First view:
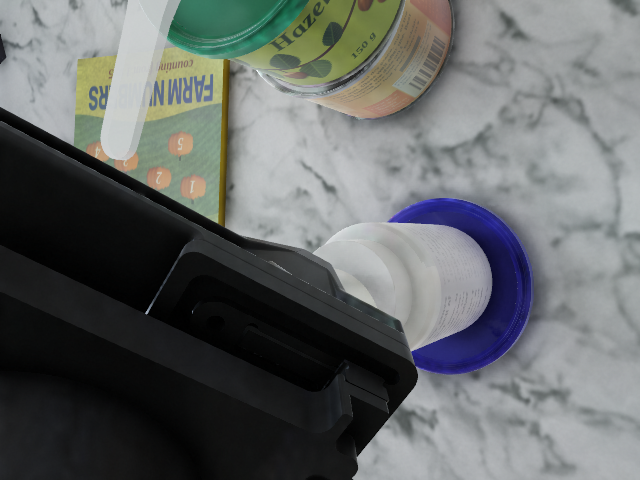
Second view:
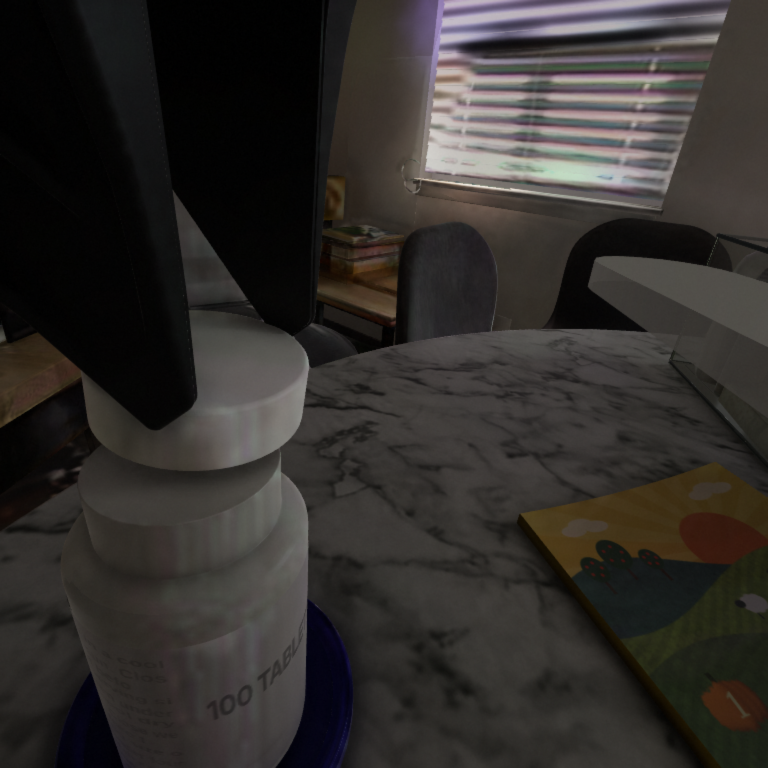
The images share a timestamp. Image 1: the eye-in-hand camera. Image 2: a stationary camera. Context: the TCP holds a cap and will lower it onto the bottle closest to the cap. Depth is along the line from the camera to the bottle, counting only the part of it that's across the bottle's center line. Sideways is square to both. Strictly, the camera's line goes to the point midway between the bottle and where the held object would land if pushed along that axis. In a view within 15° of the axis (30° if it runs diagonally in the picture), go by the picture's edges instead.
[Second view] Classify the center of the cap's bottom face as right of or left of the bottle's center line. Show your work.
Leading end at (203, 406), bottle at (185, 458)
Gap along the axis ≈ 5.4 mm
Pushed straight on, it lands at (205, 425)
Its miss has a component of 23.8 px right
Scale that way ≈ 4.7 px/mm
Offset = 23.8 / 4.7 = 5.1 mm
=> Right
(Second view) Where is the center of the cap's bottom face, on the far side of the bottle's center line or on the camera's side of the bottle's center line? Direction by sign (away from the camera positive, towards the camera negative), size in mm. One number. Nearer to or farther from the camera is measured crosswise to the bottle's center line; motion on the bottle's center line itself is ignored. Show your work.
The second view: leading end at (203, 406), bottle at (185, 458)
The first view: leading end at (326, 333), bottle at (344, 296)
Let g be the gap along the axis, d the offset away from the second view's camera, and s the offset to the right in the second view
s ≈ 5.1 mm
In the second view it looks 11.6 mm out along the axis: 0.82 g + 0.58 d - 0.02 s = 11.6
In the first view it looks 11.7 mm across the axis (down is positive): 0.99 d - 0.16 s = 11.7
Solving: g = 5.3 mm, d = 12.6 mm
=> +12.6
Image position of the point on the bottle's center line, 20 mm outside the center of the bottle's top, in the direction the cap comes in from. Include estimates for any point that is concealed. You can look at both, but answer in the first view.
(314, 301)
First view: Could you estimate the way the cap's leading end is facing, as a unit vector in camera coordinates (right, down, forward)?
[0.58, 0.08, 0.81]
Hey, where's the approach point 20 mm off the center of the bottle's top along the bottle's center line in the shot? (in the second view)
(174, 376)
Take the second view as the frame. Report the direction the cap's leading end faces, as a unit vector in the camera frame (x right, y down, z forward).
[-0.18, 0.84, 0.50]
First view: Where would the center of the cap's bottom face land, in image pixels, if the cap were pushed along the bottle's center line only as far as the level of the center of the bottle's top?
(333, 331)
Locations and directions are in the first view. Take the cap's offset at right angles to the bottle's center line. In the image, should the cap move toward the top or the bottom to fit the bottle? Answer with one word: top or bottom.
top
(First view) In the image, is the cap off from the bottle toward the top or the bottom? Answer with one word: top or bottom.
bottom
